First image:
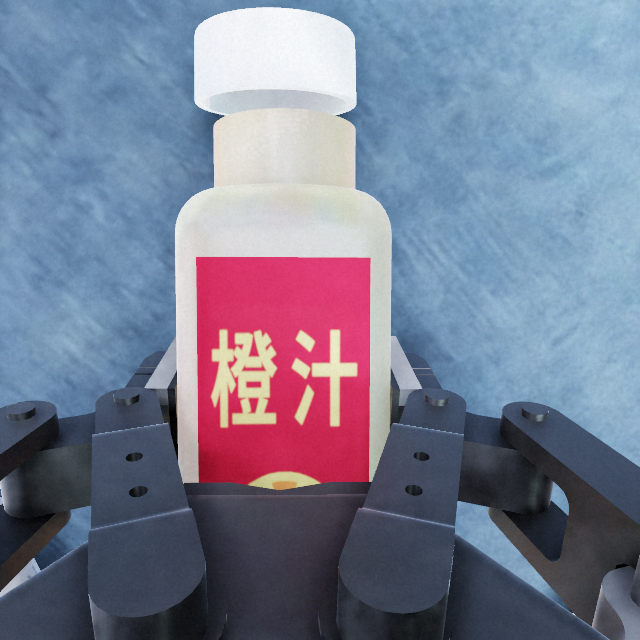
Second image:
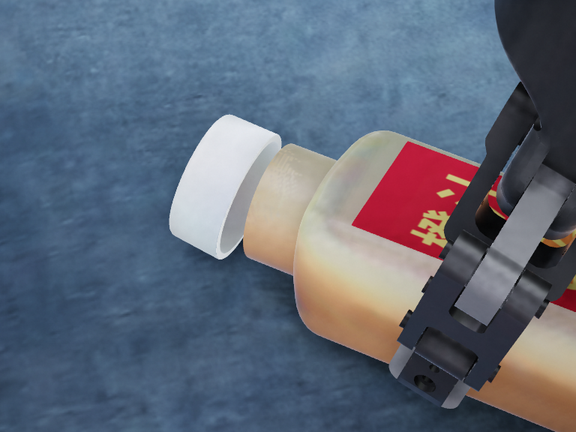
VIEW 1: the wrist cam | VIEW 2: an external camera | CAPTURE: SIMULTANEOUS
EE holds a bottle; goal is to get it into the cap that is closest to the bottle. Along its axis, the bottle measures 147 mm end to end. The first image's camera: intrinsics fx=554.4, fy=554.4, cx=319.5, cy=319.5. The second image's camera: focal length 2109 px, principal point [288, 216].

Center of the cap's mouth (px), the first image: [276, 105]
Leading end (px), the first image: [285, 131]
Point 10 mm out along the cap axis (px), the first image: [276, 147]
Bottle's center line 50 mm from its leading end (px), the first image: [285, 331]
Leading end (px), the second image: [271, 201]
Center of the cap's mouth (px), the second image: [249, 197]
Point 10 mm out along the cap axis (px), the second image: [280, 212]
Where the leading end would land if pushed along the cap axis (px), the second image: [252, 192]
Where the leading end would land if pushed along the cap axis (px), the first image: [284, 105]
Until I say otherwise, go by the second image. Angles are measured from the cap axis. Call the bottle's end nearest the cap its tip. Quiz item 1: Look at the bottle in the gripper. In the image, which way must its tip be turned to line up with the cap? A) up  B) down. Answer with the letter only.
A
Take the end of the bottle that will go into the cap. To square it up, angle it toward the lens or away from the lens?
Toward the lens
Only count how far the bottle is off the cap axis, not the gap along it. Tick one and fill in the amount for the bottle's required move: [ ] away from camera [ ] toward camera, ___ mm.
Toward camera, 1 mm
